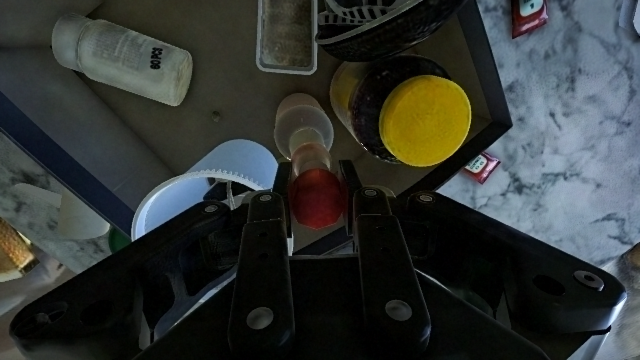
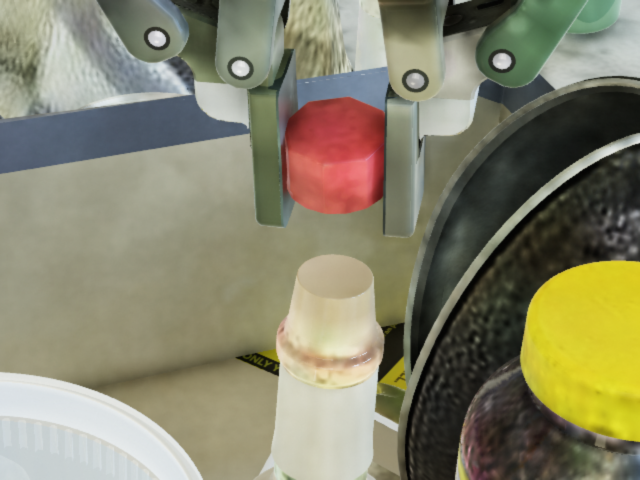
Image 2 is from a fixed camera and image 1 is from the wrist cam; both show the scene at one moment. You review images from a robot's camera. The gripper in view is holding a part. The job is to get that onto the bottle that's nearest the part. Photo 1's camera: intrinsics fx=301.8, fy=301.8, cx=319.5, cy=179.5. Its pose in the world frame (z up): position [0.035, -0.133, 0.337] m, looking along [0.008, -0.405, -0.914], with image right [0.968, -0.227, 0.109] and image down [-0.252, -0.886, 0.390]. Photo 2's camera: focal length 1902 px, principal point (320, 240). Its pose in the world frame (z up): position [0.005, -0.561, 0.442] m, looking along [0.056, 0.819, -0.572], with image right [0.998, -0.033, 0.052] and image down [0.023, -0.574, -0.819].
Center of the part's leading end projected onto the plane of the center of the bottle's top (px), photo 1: (312, 171)
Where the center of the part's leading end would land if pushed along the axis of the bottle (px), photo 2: (331, 269)

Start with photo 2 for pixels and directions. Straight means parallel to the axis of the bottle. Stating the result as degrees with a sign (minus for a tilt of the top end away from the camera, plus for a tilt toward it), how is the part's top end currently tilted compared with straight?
+7°

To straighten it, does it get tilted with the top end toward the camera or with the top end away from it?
Top away
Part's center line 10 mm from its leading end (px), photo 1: (317, 202)
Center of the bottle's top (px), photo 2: (335, 276)
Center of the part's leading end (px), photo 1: (316, 190)

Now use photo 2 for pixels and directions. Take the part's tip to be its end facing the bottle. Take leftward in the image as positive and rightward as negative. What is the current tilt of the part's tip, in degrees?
-4°

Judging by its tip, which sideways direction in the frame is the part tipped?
Right
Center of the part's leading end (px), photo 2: (338, 179)

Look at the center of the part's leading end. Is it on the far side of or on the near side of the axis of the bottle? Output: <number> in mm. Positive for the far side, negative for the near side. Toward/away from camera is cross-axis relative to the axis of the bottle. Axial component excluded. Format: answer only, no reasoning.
+2

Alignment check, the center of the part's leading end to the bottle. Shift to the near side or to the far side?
Near side
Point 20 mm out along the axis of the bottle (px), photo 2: (340, 205)
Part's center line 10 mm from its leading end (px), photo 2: (337, 145)
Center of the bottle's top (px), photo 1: (314, 175)
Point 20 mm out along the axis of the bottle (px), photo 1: (317, 189)
